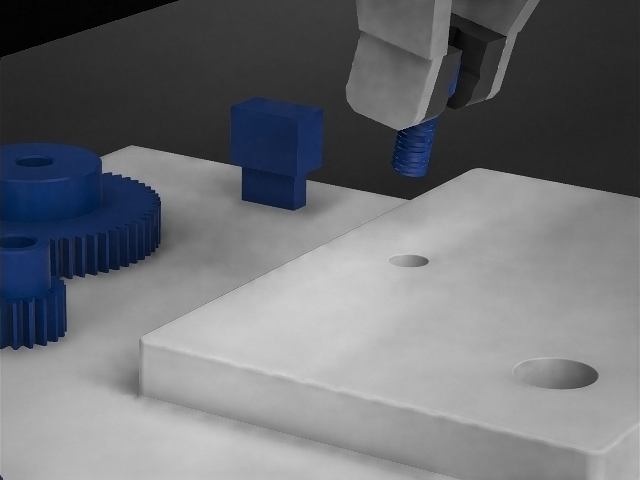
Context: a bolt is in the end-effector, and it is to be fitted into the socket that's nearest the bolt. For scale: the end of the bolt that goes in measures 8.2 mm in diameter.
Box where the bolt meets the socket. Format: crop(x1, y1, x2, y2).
crop(270, 70, 530, 330)
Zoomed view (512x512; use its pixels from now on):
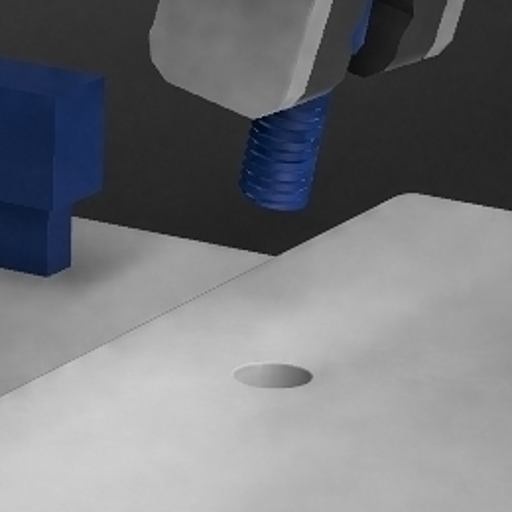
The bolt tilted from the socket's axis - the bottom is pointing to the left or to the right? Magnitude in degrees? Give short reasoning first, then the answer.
Bottom at (272, 194)
10 mm back along its center line: (289, 115)
If it were straight, that would be at (275, 110)
The difference has a component of 14.3 px to the right
At about 8.82 px/mm, that's 14.3 / 8.82 = 1.6 mm
Its upper end leans asin(1.6 / 10) = 9° that way, so its bottom points to the left
Answer: Left, 9°
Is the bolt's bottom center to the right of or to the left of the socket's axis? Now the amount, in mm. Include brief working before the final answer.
Bottom at (272, 194), socket at (272, 374)
Gap along the axis ≈ 21.7 mm
Pushed straight in, it lands at (266, 374)
Its miss has a component of 5.7 px to the left
Scale that way ≈ 8.65 px/mm
Offset = 5.7 / 8.65 = 0.7 mm
Answer: Left, 0.7 mm
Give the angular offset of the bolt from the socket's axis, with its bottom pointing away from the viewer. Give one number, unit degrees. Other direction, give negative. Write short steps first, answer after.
Bottom at (272, 194)
10 mm back along its center line: (289, 115)
If it were straight, that would be at (275, 110)
The difference has a component of 2.9 px toward the viewer
At about 2.39 px/mm, that's 2.9 / 2.39 = 1.2 mm
Its upper end leans asin(1.2 / 10) = 7° that way, so its bottom points away from the viewer
Answer: +7
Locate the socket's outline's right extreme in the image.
(311, 375)
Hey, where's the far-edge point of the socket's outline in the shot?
(273, 362)
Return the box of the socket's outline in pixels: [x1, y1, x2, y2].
[234, 362, 311, 387]
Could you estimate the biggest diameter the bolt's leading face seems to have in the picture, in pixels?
72 px
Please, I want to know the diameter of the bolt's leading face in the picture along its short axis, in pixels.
28 px
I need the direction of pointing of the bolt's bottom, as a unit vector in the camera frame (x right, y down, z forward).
[-0.17, 0.89, 0.43]
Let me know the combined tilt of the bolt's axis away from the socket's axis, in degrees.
12°
